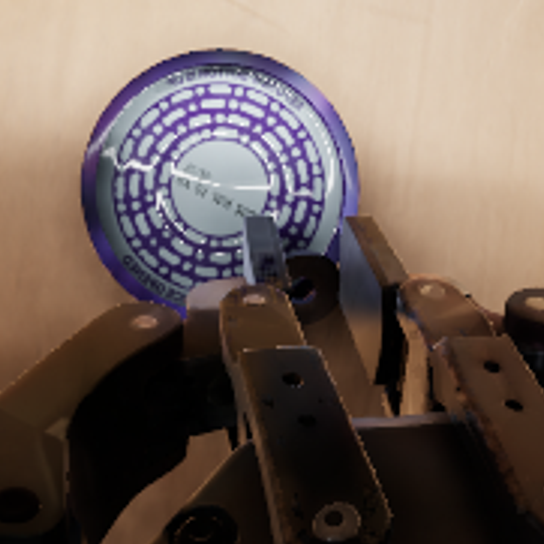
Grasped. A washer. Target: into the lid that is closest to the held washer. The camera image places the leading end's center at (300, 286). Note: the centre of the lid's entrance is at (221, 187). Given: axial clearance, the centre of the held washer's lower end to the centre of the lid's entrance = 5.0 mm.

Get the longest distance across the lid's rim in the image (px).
250 px
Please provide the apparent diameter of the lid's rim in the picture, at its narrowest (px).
247 px
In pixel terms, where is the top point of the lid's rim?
(221, 63)
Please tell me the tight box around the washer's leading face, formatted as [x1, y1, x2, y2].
[259, 249, 341, 321]
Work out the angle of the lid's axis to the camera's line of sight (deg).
3 degrees
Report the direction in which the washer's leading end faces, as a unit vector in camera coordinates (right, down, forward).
[-0.04, -0.54, 0.84]
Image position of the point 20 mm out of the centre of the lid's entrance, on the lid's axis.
(226, 185)
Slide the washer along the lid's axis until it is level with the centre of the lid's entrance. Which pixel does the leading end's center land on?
(297, 284)
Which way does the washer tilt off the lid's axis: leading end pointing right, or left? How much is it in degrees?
Hard to tell from this view: probably between 15 degrees left and 64 degrees right. A closer look or another angle would help.
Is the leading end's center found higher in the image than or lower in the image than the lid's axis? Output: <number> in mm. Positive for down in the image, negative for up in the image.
23.0
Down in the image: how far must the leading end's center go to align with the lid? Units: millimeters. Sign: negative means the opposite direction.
-23.0
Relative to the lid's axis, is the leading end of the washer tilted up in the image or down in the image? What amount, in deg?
Can't tell exactly from this view: probably between 70 degrees up and 9 degrees down. I'd look again from closer, or from another side.
